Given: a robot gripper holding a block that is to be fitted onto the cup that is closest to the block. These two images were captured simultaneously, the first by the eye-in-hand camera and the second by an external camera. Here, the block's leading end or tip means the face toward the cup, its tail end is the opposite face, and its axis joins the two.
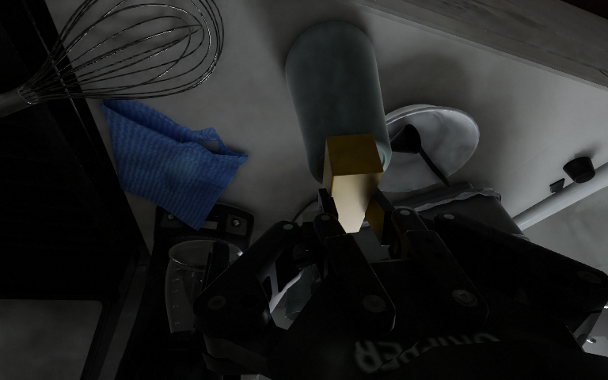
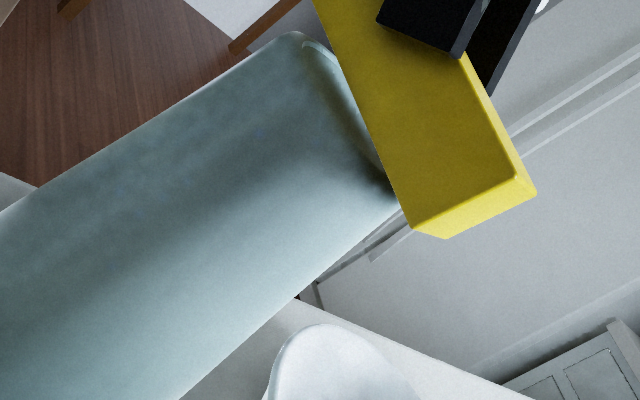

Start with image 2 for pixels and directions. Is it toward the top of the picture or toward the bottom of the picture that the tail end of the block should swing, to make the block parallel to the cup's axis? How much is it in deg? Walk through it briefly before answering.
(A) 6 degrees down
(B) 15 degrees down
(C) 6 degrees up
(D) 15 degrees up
Leading end at [367, 98]
20 mm back along its center line: [433, 58]
If it were straight, that would be at [429, 52]
The difference has a component of 8.0 px toward the bottom of the picture
At about 3.92 px/mm, that's 8.0 / 3.92 = 2.0 mm
Its tail end leans asin(2.0 / 20) = 6° that way, so its leading end points toward the top of the picture
Answer: C

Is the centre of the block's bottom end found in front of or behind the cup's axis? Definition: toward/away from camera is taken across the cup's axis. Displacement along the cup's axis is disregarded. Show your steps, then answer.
Image 2: leading end at [367, 98], cup at [354, 112]
Image 1: leading end at [342, 175], cup at [350, 165]
Let g be the gap along the axis, d the offset away from image 2's camera, and s the offset downward in image 2
s ≈ -1.0 mm
In image 2 it looks 5.0 mm out along the axis: 0.97 g + 0.23 d = 5.0
In image 1 it looks -7.0 mm across the axis (right is positive): 0.97 d + 0.22 s = -7.0
Solving: g = 6.8 mm, d = -7.0 mm
Answer: in front
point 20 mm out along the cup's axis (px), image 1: [355, 188]
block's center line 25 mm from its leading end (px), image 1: [348, 207]
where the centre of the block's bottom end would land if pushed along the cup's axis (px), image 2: [347, 113]
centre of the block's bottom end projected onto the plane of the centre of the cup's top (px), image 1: [340, 168]
